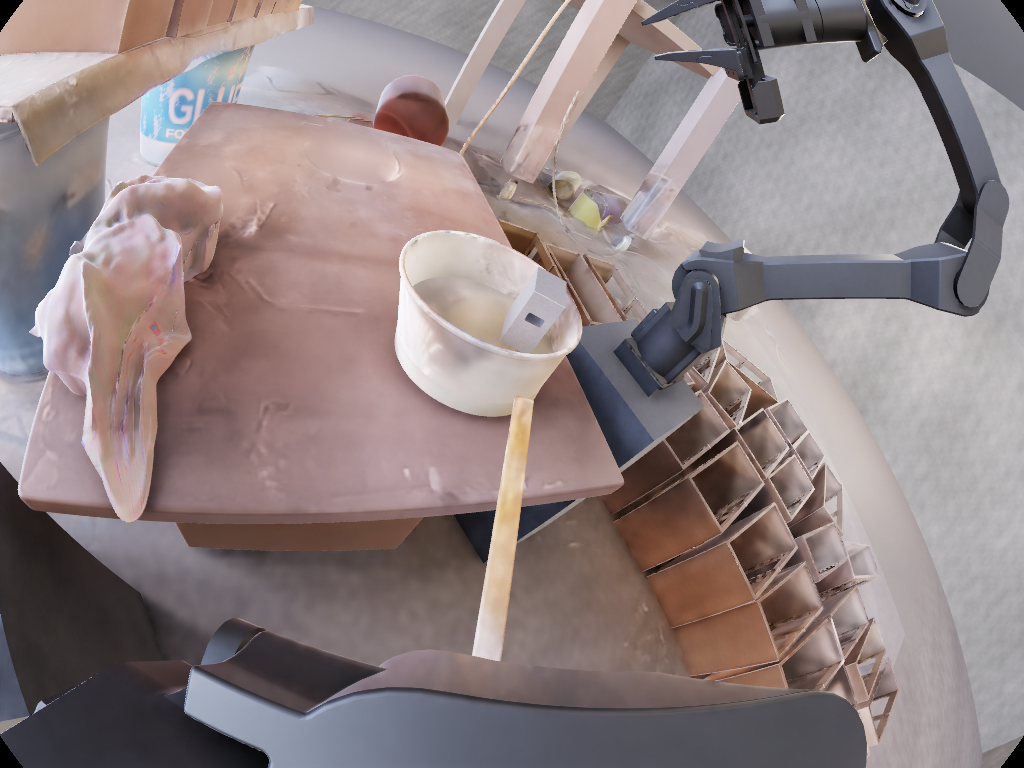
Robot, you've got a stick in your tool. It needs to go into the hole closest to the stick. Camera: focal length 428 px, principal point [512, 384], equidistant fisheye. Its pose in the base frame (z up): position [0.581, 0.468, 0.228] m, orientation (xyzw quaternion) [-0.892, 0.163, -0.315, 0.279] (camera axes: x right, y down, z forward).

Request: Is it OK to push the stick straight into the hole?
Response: No. Roll the stick 12 deg clockwise, as seen from its back end. Then slide it straight in.
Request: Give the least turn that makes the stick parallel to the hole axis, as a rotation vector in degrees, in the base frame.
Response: [1, -1, 0]
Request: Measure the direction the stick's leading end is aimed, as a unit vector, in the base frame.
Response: [0.64, 0.77, -0.02]
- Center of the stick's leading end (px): [523, 400]
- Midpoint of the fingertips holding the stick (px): [468, 741]
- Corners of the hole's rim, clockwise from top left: [529, 312], [545, 320], [539, 328], [523, 319]
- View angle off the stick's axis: 45 deg
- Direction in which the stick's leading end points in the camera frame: [0.12, -0.67, 0.73]
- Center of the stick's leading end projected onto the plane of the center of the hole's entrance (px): [535, 320]
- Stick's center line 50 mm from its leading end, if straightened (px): [512, 477]
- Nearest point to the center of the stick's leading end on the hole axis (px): [523, 400]
